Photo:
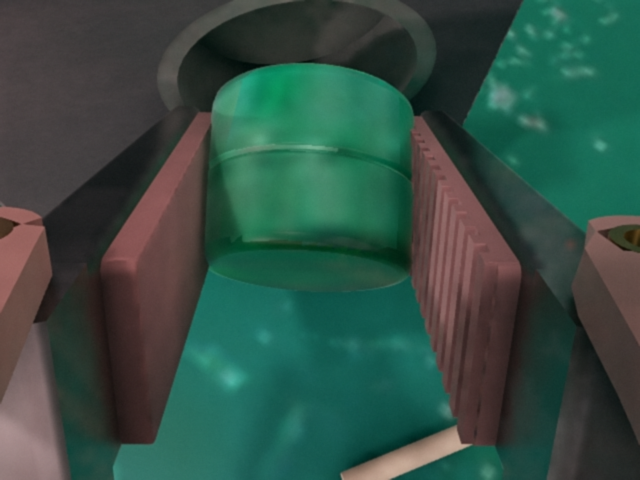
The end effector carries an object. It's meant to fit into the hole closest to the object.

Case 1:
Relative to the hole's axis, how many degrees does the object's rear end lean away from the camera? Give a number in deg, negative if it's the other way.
4.0
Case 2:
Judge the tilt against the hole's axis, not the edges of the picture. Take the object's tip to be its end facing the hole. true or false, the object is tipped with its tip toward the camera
true
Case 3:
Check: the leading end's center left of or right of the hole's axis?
right
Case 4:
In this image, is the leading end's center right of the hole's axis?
yes
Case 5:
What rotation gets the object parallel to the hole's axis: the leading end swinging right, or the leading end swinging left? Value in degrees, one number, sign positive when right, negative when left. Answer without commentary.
-11.2
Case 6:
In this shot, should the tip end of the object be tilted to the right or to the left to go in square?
It should be tilted to the left.
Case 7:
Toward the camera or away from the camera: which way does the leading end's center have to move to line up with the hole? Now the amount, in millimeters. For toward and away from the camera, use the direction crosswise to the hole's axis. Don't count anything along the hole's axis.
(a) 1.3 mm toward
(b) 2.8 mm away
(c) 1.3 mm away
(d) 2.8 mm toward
d
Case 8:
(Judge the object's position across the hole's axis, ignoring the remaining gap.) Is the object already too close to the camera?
No
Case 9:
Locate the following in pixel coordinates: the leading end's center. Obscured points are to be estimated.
[313, 109]
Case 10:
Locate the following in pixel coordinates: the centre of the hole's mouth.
[298, 79]
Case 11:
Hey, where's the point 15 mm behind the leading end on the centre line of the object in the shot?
[308, 199]
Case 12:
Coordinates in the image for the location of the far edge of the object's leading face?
[320, 149]
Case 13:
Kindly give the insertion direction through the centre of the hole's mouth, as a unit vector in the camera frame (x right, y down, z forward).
[-0.13, -0.93, 0.34]
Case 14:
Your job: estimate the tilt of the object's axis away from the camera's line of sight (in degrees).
64.0°
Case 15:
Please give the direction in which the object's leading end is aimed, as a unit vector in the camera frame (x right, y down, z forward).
[0.06, -0.96, 0.26]
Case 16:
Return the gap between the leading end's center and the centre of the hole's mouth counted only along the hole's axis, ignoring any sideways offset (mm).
4.1 mm
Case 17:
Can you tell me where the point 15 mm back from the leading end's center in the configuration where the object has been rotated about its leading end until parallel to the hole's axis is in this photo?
[327, 196]
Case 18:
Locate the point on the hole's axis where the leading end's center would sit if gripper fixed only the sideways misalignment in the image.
[302, 102]
